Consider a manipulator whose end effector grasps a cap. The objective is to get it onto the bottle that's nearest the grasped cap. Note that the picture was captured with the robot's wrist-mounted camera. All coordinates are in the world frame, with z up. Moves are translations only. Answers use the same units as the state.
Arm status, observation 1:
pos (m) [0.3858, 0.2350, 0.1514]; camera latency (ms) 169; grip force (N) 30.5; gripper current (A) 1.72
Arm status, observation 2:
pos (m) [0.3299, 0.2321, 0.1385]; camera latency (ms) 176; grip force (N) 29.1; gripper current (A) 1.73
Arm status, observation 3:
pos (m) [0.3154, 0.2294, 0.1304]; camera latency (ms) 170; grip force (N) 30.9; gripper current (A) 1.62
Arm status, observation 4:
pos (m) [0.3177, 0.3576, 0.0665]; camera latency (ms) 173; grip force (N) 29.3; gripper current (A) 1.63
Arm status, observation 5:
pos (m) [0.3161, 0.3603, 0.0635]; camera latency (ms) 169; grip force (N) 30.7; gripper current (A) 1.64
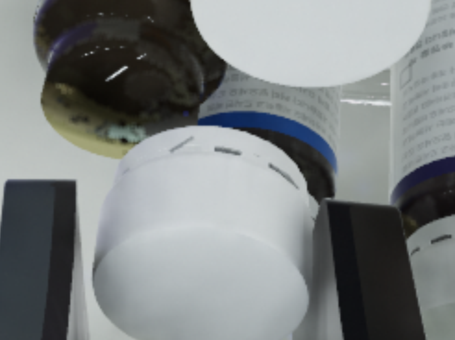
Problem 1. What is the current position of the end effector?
[0.3161, 0.3603, 0.0635]
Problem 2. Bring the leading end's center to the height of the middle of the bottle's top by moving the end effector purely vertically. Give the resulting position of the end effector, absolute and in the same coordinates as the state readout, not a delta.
[0.3161, 0.3603, 0.0510]
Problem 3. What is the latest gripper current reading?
1.64 A
